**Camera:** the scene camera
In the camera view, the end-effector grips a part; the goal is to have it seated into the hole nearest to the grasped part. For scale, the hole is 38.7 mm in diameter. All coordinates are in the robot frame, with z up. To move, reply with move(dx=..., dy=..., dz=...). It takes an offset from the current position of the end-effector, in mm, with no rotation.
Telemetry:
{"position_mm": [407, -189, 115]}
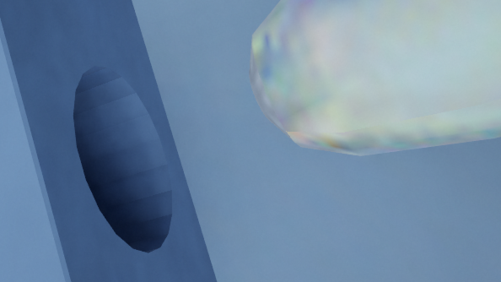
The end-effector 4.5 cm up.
move(dx=0, dy=0, dz=45)
